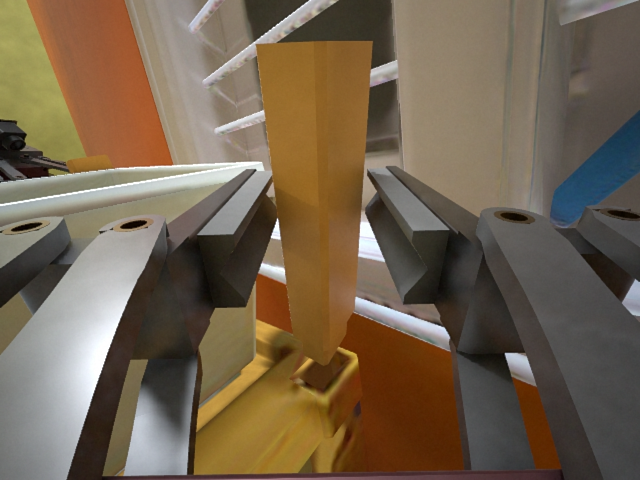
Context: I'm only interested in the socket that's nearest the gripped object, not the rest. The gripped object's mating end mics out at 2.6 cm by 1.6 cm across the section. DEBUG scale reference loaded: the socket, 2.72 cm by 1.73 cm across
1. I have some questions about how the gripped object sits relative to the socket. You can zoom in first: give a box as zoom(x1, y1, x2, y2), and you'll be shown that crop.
zoom(110, 160, 410, 460)
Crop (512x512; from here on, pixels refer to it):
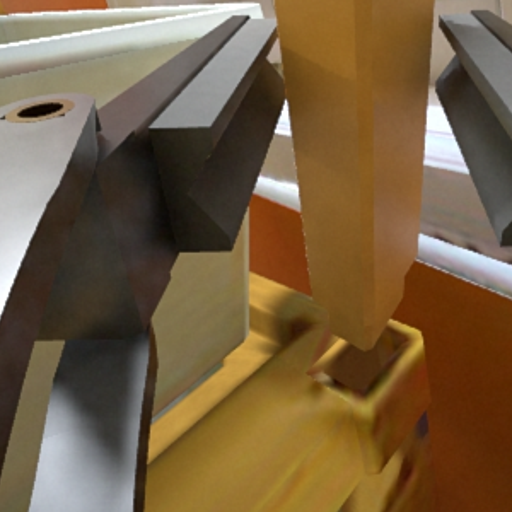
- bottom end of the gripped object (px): (367, 310)
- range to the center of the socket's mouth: 17.5 cm
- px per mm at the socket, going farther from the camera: 2.2

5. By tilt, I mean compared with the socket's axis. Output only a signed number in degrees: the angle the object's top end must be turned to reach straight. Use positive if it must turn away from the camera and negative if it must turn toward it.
18

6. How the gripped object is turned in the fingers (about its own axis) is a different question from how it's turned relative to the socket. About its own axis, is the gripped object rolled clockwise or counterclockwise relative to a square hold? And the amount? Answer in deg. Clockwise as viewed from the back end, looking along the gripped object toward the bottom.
clockwise, 31 deg
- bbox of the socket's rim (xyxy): [318, 320, 408, 393]

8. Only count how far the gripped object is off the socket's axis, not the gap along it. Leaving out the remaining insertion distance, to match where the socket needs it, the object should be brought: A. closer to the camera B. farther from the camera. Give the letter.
A

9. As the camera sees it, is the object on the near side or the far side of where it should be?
the far side
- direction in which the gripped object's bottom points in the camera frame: [0.03, 0.82, 0.57]
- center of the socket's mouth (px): (364, 353)
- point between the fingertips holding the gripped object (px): (360, 54)
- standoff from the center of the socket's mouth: 12.2 mm
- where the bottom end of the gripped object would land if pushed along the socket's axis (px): (372, 340)
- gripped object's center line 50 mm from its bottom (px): (364, 200)

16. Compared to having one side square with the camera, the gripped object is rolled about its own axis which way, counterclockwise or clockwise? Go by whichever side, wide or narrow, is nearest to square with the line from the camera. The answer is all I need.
clockwise

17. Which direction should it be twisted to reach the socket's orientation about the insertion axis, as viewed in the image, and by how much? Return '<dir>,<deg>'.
clockwise,7
